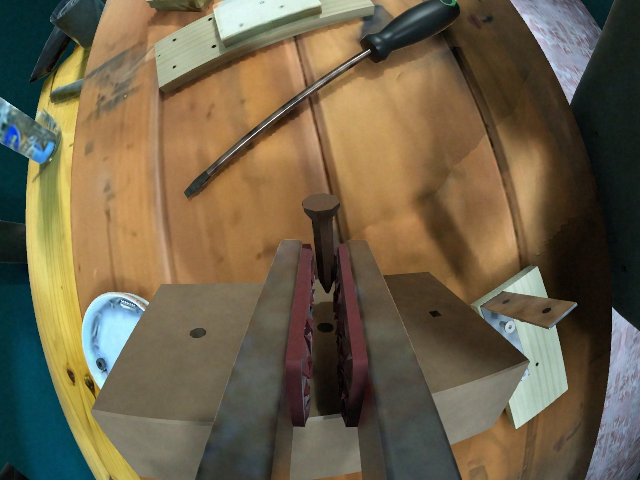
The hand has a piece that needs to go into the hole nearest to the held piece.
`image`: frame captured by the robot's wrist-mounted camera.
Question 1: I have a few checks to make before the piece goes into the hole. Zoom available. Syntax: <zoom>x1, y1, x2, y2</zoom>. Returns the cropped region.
<zoom>220, 160, 430, 370</zoom>
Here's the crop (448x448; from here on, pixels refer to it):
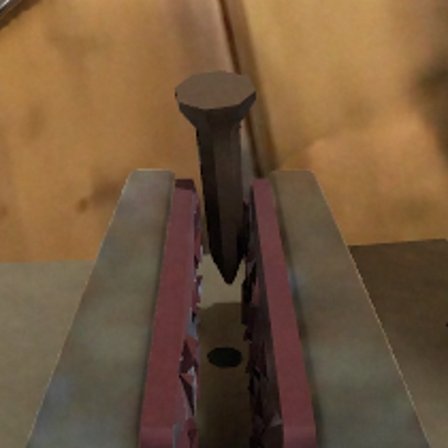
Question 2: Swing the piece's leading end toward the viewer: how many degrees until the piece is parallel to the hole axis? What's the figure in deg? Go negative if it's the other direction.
17
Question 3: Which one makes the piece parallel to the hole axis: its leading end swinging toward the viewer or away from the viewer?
toward
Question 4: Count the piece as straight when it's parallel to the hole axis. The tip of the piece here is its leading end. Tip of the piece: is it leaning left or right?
Right.
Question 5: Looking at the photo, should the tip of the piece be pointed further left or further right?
It should be pointed further left.
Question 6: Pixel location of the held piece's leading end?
(229,282)
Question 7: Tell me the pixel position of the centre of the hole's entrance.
(225,357)
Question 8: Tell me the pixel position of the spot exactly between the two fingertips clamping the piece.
(221,239)
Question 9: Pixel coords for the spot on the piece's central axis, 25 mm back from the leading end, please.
(216,111)
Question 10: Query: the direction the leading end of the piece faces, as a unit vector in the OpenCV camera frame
[0.07, 0.81, 0.58]
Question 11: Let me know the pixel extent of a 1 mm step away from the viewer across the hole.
4.2
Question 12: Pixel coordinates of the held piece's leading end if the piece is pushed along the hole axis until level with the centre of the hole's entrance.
(225,357)
